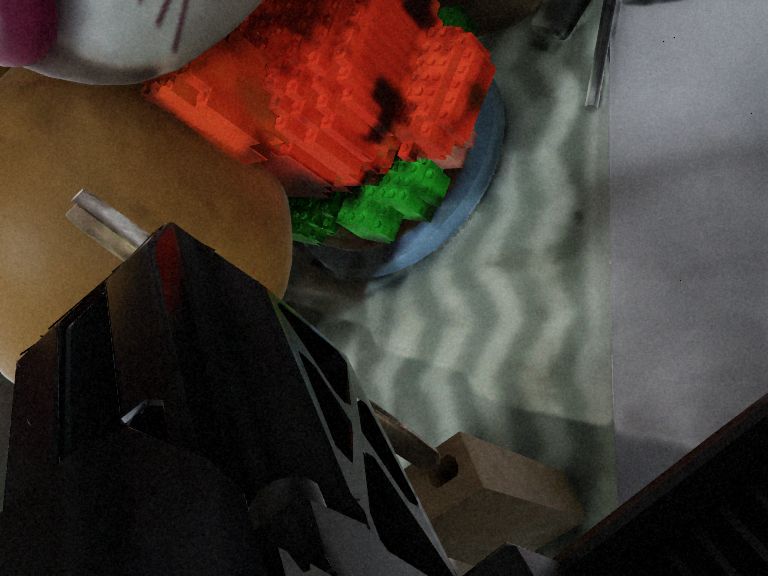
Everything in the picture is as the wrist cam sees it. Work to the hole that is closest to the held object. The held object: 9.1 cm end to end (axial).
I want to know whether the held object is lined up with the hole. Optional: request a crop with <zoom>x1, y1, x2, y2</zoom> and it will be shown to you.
<zoom>360, 430, 460, 530</zoom>
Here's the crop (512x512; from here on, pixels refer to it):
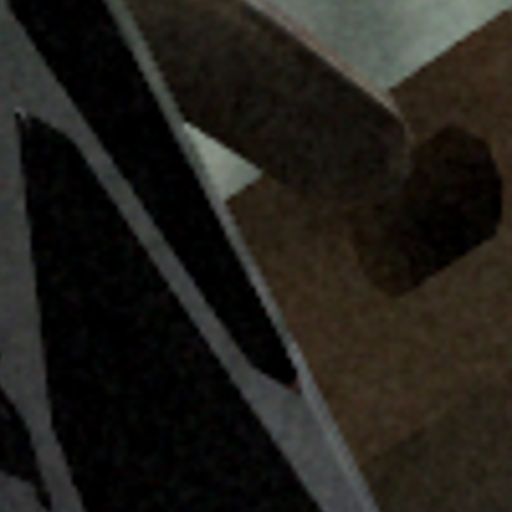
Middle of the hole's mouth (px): (425, 210)
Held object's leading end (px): (387, 177)
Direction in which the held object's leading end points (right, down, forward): [0.63, 0.56, 0.54]
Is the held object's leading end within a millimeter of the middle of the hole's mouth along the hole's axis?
Yes
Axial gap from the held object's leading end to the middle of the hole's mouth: 0.4 mm
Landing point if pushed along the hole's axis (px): (393, 179)
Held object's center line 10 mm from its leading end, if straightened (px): (250, 134)
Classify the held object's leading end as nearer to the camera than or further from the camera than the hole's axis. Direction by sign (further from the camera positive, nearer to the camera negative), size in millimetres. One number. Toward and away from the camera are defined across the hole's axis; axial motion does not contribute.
2.0
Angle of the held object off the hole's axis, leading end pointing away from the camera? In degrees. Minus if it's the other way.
-9
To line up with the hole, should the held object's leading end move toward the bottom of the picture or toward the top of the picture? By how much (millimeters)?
0.8 mm down
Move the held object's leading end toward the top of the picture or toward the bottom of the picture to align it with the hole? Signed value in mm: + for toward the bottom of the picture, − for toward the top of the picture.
0.8
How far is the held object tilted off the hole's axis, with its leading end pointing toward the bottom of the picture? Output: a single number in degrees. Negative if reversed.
13
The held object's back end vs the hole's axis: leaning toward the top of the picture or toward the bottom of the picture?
Up
